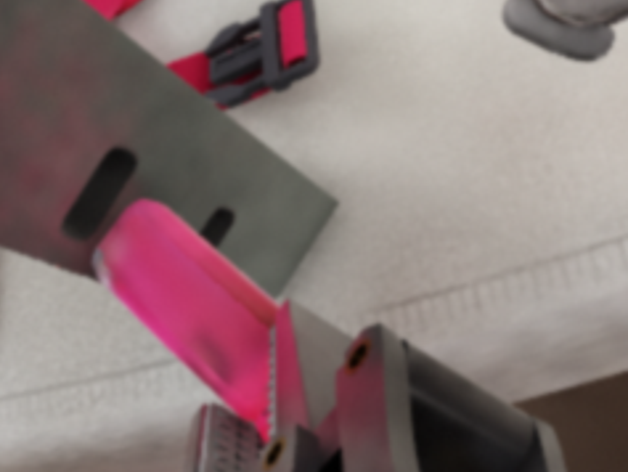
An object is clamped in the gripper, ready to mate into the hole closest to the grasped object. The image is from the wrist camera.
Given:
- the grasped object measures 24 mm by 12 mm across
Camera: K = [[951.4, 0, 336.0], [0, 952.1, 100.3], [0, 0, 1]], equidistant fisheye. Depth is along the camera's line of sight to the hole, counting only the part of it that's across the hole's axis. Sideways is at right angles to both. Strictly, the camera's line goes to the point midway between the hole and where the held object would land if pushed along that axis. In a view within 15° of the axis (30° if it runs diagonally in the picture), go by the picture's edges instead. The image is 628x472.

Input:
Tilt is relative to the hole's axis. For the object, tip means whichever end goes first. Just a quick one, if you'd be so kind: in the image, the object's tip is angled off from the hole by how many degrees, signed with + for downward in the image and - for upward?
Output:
-5°
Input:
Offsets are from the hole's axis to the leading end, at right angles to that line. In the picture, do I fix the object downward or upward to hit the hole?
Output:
Fix it upward in the picture.
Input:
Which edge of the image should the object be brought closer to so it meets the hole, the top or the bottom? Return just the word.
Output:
top
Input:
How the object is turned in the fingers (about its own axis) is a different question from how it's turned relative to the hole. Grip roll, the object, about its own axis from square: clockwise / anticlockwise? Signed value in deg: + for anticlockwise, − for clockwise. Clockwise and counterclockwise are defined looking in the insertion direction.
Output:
-13
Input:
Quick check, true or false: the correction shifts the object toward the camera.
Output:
True
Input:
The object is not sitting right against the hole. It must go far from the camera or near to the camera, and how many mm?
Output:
Near to the camera, by 9.0 mm.
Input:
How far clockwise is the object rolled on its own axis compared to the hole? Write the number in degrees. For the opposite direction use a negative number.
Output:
0
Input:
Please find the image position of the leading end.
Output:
[119, 230]
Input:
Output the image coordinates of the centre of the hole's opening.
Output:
[99, 194]
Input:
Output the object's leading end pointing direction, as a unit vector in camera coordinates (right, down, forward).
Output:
[-0.72, -0.50, 0.48]
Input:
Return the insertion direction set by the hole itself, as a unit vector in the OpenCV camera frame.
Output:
[-0.77, -0.43, 0.46]
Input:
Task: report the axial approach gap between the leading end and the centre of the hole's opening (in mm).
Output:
4.9 mm
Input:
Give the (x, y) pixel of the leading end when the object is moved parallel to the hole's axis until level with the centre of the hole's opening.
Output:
[106, 220]
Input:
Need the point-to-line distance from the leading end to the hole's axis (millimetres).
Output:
9.9 mm
